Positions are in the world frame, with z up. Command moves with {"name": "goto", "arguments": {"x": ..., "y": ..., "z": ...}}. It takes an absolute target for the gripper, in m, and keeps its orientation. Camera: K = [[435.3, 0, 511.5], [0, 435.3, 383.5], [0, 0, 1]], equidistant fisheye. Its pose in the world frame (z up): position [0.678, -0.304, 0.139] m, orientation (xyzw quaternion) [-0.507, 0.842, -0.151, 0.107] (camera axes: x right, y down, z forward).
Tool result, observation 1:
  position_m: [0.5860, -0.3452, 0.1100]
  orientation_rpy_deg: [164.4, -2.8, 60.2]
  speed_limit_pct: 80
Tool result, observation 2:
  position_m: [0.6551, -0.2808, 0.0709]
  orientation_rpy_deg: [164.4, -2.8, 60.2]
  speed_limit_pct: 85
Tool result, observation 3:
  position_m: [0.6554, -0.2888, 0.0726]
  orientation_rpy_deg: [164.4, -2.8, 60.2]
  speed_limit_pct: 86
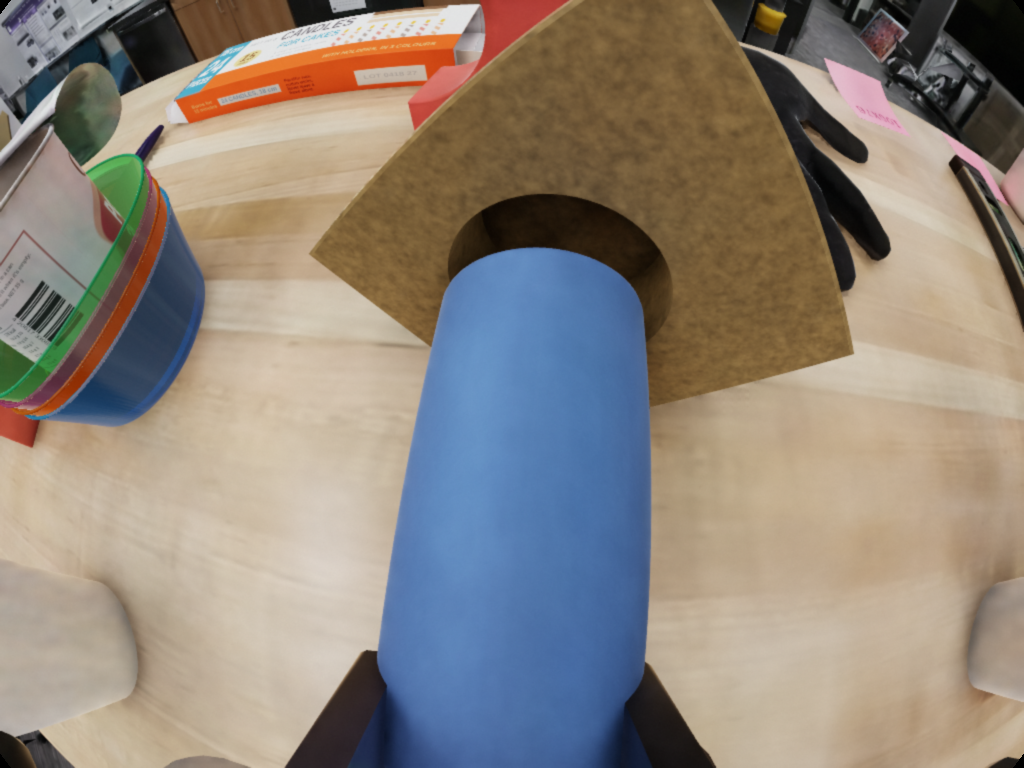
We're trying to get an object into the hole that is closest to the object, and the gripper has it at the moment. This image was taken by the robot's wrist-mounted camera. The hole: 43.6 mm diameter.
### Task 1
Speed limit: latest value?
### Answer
86%

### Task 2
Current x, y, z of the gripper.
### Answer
[0.6554, -0.2888, 0.0726]
